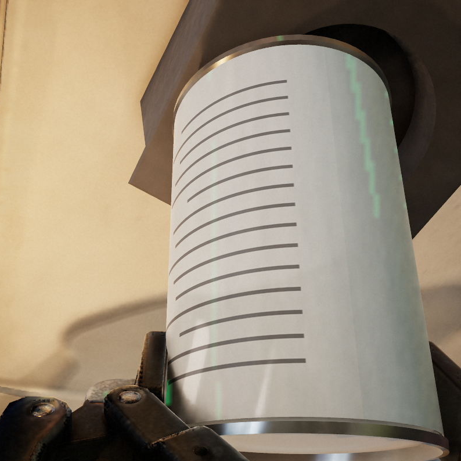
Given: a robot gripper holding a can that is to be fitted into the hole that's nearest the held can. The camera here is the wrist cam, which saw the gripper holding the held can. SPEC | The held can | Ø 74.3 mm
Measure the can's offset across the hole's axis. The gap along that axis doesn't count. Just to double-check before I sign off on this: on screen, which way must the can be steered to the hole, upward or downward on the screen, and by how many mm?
Downward, 8 mm

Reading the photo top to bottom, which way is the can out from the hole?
Toward the top

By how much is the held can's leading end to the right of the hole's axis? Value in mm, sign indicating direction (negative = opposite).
-23

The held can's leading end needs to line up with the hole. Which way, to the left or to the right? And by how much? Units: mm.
Right, 23 mm

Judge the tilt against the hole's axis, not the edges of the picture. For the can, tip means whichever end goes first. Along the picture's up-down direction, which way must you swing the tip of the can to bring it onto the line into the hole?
Downward

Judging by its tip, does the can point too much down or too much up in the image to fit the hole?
up
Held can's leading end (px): [277, 123]
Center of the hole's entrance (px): [332, 130]
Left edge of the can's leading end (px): [172, 125]
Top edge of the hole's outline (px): [350, 23]
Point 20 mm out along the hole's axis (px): [339, 145]
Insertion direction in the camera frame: [0.14, -0.53, 0.83]
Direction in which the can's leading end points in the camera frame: [0.04, -0.92, 0.39]
